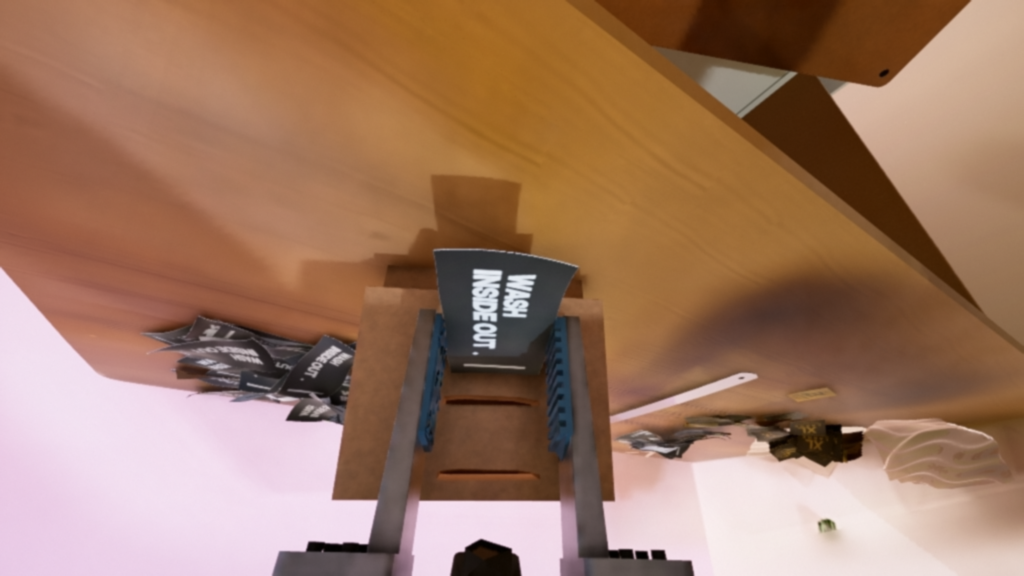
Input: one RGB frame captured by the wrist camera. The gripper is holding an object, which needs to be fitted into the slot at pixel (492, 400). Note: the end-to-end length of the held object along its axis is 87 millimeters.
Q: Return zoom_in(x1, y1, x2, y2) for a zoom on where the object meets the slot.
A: zoom_in(380, 260, 590, 470)
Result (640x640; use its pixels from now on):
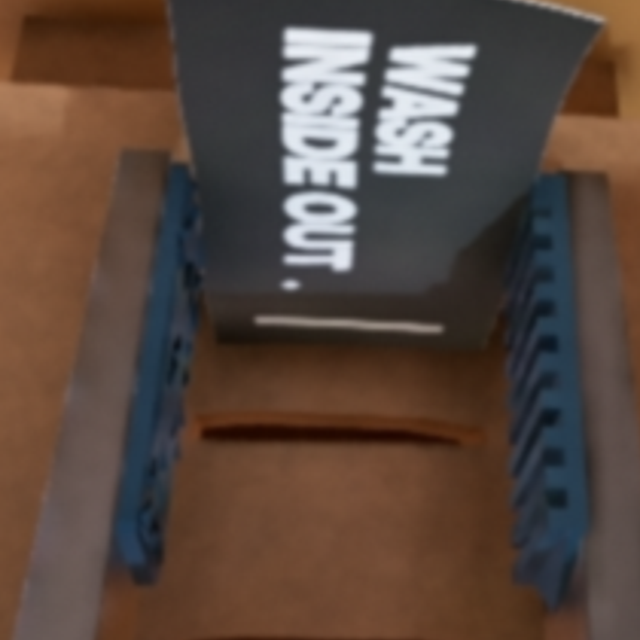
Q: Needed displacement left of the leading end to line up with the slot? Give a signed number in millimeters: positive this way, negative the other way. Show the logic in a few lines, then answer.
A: Leading end at (350, 346), slot at (341, 427)
Gap along the axis ≈ 1.9 mm
Pushed straight in, it lands at (349, 347)
Its miss has a component of 6.5 px right
Scale that way ≈ 6.68 px/mm
Offset = 6.5 / 6.68 = 1.0 mm
=> 1.0
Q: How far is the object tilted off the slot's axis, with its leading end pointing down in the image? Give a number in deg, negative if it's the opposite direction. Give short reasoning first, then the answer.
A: Leading end at (350, 346)
50 mm back along its center line: (364, 183)
If it were straight, that would be at (383, 283)
The difference has a component of 102.6 px up in the image
At about 8.7 px/mm, that's 102.6 / 8.7 = 11.8 mm
Its rear end leans asin(11.8 / 50) = 14° that way, so its leading end points down in the image
=> 14
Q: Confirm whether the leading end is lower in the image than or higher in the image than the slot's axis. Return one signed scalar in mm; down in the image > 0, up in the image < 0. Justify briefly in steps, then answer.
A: Leading end at (350, 346), slot at (341, 427)
Gap along the axis ≈ 1.9 mm
Pushed straight in, it lands at (349, 347)
Its miss has a component of 79.3 px up in the image
Scale that way ≈ 6.86 px/mm
Offset = 79.3 / 6.86 = 11.6 mm
=> -11.6
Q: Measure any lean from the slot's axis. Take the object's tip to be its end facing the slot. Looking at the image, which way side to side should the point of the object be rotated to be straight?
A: Left
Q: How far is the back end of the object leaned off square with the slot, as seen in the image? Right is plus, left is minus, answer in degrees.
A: -2°
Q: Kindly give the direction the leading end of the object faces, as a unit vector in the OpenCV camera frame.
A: [-0.07, 0.56, 0.83]
